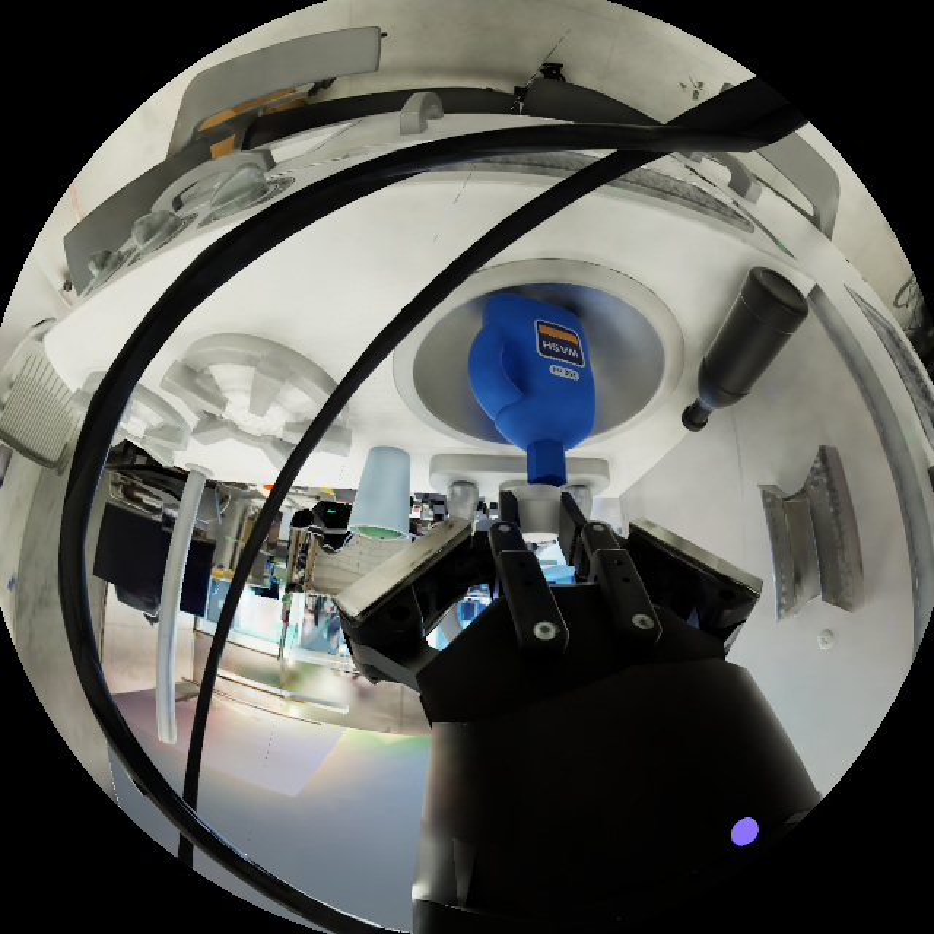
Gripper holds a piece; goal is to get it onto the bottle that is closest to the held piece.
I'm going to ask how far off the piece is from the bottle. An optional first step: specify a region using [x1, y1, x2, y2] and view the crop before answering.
[480, 410, 630, 560]
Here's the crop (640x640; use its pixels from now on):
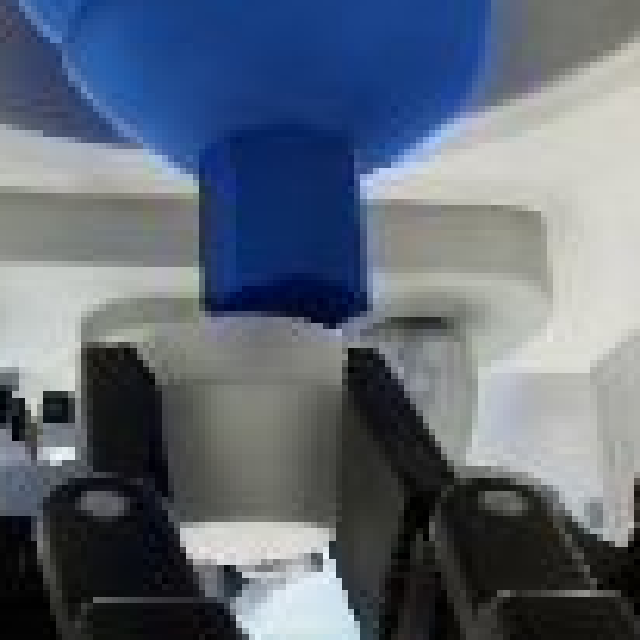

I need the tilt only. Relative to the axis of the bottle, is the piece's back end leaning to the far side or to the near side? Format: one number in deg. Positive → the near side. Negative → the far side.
1.6

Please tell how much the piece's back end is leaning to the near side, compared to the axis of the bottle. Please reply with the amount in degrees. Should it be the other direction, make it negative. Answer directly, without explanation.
1.6

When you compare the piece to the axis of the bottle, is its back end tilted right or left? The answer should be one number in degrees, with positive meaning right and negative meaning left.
0.3

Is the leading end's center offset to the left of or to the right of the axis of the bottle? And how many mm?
6.0 mm left

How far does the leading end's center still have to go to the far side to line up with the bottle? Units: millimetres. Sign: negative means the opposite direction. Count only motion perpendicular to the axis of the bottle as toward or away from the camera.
-5.5

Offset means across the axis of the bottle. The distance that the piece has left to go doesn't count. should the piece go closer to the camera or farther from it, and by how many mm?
closer to the camera, 5.5 mm

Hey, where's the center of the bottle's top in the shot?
[286, 307]

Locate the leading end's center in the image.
[237, 354]

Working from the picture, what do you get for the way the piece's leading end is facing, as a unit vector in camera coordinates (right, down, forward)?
[0.05, -0.90, 0.43]

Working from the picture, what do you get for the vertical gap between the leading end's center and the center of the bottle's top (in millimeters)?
3.4

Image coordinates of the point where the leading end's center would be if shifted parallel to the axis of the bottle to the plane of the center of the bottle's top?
[236, 326]
